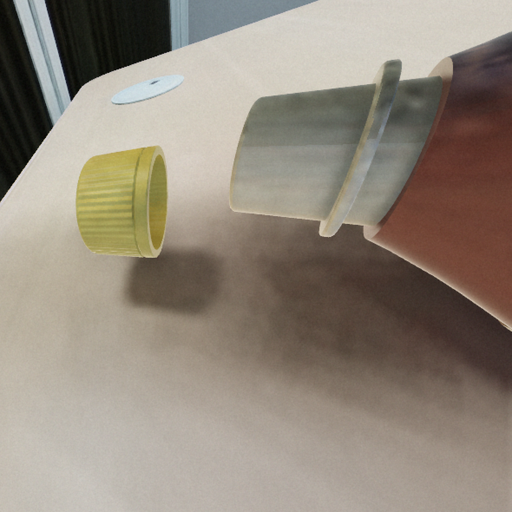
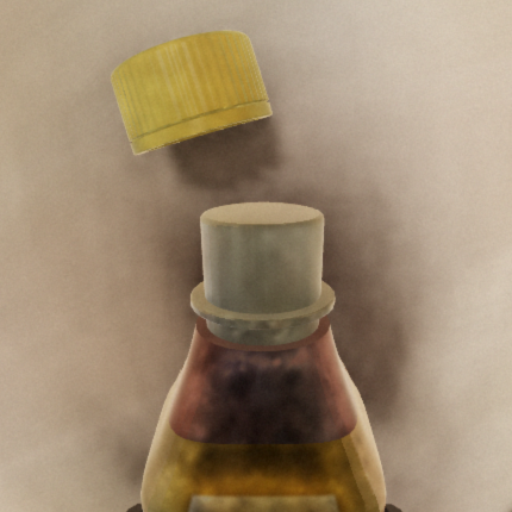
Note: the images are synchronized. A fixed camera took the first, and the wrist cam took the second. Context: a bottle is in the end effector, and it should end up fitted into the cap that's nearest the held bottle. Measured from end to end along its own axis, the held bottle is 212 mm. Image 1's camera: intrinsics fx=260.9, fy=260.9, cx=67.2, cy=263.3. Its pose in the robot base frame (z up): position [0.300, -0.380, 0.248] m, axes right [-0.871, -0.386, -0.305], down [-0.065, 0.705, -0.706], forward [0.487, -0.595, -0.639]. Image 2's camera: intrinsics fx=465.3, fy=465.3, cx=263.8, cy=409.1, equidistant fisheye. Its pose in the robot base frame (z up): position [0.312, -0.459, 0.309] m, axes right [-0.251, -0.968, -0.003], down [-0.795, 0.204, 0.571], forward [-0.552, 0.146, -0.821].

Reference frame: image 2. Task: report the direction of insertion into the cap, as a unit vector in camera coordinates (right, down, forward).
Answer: [-0.25, -0.80, -0.55]

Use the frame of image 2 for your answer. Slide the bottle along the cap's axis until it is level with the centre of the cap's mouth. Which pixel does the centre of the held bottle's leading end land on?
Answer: x=237, y=123

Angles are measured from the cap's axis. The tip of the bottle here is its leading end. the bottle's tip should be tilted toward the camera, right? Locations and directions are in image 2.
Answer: no

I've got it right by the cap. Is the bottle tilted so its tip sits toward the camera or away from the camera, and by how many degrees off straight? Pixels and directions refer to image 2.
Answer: Tip toward the camera, 2°

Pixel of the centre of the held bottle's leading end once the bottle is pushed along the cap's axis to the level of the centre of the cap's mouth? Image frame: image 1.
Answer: x=162, y=167

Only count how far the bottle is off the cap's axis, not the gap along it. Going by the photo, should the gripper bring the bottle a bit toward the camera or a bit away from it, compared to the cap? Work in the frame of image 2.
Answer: A bit away from the camera, 7 mm.

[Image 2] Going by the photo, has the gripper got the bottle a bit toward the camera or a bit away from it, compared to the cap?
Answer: A bit toward the camera, 7 mm.

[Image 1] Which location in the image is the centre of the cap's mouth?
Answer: x=159, y=203

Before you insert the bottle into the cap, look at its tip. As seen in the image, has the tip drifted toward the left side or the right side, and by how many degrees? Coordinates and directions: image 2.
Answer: The right side, 14 degrees

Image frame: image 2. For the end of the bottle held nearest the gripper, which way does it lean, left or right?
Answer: left

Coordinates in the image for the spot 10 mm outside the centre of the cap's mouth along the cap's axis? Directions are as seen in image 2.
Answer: x=215, y=176

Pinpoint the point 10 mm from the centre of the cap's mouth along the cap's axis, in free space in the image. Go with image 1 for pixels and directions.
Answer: x=198, y=202

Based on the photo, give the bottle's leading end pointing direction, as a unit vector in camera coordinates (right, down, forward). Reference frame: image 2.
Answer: [0.00, -0.81, -0.58]

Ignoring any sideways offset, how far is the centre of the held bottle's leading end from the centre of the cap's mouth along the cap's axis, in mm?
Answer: 19 mm

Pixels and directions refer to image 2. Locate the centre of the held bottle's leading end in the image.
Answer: x=262, y=211

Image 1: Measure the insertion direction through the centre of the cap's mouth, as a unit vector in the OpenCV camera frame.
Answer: [-0.87, -0.06, 0.49]

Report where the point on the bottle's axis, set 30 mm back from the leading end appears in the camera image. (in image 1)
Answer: x=443, y=158

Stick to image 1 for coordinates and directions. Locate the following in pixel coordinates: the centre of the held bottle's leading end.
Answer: x=244, y=158

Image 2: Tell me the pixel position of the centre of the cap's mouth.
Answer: x=203, y=133

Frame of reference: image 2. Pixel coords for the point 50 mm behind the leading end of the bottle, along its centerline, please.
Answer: x=263, y=409
